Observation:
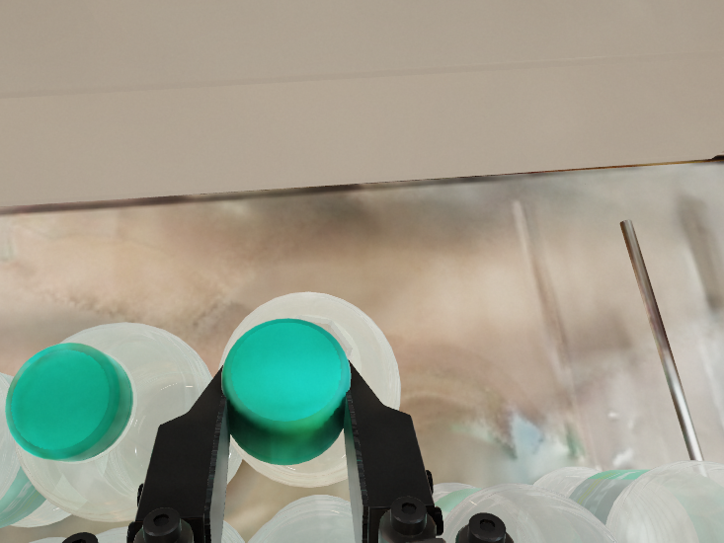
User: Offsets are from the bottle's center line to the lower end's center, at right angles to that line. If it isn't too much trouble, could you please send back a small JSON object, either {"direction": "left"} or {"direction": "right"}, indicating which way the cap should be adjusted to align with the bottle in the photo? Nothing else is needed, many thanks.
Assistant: {"direction": "right"}
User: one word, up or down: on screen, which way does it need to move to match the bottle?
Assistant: up
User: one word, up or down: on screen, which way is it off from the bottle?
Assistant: down
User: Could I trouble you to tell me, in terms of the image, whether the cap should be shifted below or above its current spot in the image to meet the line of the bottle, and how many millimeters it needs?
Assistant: Above, 13.8 mm
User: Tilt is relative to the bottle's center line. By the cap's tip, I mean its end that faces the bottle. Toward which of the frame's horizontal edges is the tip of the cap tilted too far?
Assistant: Toward the bottom edge
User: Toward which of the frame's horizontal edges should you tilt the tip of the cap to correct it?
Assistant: Toward the top edge
